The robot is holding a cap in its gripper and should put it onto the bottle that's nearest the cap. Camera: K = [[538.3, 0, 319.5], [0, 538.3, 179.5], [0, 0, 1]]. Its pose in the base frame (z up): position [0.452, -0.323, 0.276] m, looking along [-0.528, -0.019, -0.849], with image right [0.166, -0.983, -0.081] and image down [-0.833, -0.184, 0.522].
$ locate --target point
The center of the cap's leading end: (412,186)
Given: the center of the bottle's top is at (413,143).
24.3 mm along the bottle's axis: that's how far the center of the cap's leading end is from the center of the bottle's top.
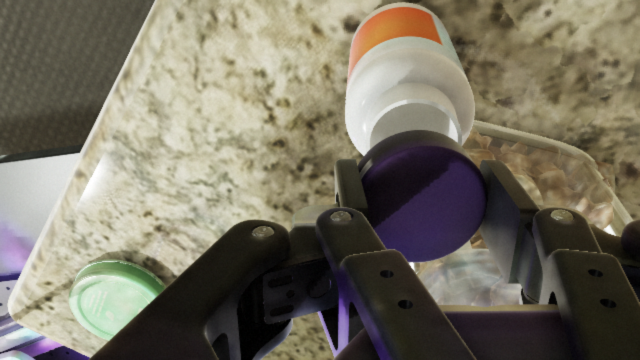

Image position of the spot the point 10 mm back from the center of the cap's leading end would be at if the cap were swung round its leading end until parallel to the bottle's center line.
(414,204)
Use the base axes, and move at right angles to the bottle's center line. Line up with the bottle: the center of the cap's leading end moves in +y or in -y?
-y
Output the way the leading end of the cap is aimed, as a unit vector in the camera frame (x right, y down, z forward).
[-0.05, -0.46, 0.89]
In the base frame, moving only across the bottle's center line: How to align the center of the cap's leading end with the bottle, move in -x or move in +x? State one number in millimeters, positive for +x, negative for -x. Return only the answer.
3.3
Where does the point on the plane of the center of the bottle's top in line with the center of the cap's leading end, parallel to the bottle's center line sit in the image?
(408,150)
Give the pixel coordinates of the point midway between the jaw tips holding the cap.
(414,186)
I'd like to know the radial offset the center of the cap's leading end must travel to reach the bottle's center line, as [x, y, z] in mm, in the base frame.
[3.3, -1.0, 0.0]
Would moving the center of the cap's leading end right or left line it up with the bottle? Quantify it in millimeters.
right, 2.1 mm
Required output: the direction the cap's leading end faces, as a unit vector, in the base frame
[-0.10, 0.12, -0.99]
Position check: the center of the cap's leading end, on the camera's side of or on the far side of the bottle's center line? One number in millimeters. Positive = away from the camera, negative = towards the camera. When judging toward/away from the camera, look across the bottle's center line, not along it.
2.8
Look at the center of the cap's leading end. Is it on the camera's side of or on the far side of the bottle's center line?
far side
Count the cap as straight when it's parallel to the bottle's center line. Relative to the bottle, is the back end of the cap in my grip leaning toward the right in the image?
Yes
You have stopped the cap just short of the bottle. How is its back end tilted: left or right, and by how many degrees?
Right, 8°
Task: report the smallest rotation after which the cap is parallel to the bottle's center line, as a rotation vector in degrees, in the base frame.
[-7, -5, 0]
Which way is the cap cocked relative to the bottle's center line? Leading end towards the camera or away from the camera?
away
